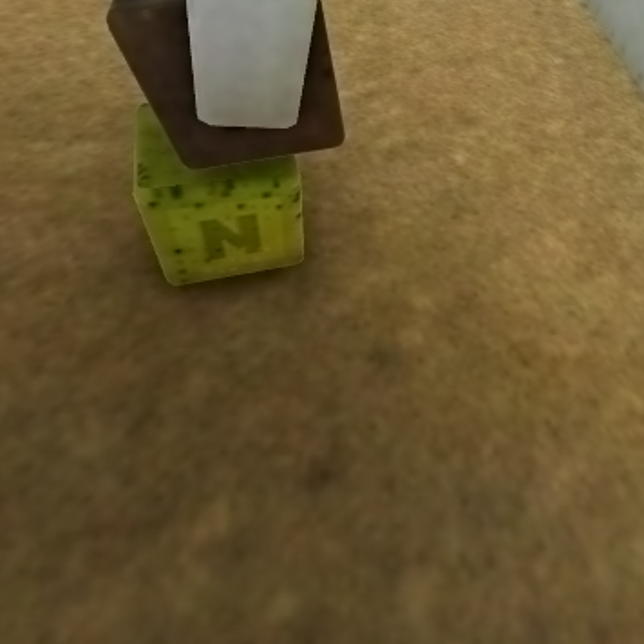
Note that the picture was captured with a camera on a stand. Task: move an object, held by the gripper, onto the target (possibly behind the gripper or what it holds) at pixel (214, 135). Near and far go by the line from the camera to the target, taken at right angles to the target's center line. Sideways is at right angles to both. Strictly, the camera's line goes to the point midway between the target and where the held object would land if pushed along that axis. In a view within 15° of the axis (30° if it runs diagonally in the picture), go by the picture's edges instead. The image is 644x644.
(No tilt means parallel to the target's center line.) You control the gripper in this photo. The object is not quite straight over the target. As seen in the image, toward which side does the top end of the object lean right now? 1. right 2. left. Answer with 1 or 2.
2
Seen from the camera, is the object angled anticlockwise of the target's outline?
No
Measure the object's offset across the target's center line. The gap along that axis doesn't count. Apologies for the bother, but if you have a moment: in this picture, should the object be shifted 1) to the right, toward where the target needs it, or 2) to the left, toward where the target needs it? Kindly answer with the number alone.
2
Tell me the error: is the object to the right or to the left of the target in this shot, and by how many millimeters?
To the right, 13 millimeters
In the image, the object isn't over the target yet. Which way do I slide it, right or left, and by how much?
Left, 13 mm
